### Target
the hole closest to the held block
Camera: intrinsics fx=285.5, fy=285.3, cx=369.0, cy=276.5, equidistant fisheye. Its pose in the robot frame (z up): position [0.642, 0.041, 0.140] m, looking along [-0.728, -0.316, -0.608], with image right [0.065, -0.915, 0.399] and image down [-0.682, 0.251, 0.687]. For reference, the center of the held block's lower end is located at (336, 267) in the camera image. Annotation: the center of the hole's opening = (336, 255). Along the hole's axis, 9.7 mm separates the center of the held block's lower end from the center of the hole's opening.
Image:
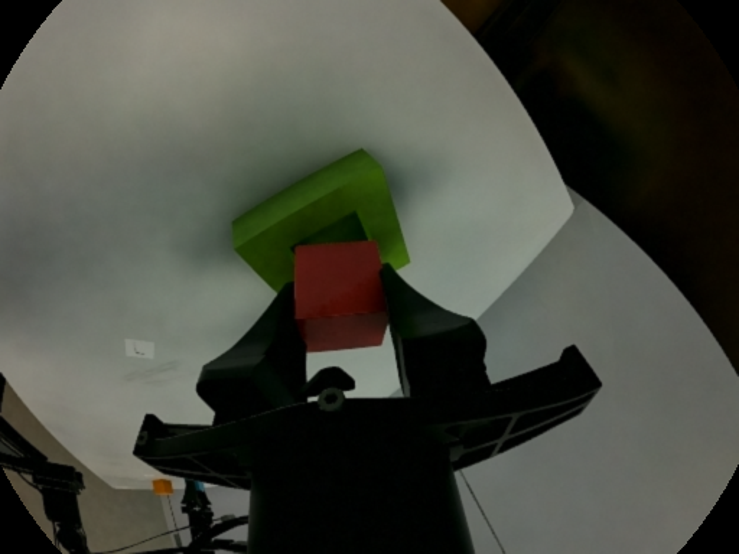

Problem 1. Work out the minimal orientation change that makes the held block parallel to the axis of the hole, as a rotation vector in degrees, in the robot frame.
[14, 8, 0]

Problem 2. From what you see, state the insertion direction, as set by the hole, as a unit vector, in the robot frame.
[0.00, 0.00, -1.00]

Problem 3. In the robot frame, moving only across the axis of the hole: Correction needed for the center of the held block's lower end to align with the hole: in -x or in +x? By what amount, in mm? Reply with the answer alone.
1 mm -x

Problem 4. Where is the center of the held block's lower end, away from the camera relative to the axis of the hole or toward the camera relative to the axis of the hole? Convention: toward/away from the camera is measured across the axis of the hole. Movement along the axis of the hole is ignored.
toward

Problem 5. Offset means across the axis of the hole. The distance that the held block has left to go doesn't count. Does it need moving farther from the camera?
Yes.

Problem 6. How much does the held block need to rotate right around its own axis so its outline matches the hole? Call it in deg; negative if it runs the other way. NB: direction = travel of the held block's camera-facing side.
-20

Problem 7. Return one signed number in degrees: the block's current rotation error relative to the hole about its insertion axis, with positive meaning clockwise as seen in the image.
20

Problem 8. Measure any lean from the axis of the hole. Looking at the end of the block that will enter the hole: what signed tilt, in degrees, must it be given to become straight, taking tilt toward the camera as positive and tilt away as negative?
-3°

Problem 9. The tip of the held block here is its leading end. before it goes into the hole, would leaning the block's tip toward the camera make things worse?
yes

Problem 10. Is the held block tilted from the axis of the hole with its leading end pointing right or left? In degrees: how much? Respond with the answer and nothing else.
16 deg right

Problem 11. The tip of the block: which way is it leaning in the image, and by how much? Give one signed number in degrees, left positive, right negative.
-16°

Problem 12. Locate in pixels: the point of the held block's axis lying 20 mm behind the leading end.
(339, 298)

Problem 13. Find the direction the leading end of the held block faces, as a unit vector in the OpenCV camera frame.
[-0.15, -0.81, 0.57]

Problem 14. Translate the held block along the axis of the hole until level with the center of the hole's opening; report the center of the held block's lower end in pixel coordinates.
(330, 255)
